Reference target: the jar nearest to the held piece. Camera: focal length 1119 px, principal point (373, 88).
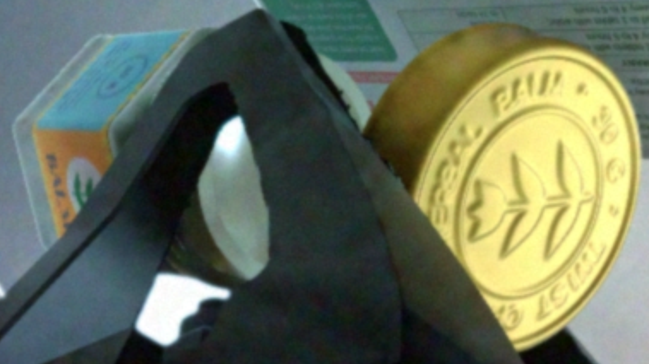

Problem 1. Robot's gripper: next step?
Swing the held piece's back end 13° up in the image and 7° away from the camera, pivoting on its leading end. Shift the held piece 0.8 mm away from the camera. Then guide it straight on.
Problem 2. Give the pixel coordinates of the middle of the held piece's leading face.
(475, 180)
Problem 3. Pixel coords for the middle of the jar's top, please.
(295, 166)
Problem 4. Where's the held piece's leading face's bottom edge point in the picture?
(442, 332)
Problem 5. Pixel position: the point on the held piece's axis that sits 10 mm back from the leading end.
(531, 202)
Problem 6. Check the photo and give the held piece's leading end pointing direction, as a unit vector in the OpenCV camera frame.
[-0.58, -0.20, 0.79]
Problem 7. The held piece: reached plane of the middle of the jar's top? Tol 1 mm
no
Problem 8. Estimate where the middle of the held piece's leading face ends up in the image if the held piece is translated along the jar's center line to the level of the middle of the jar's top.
(291, 166)
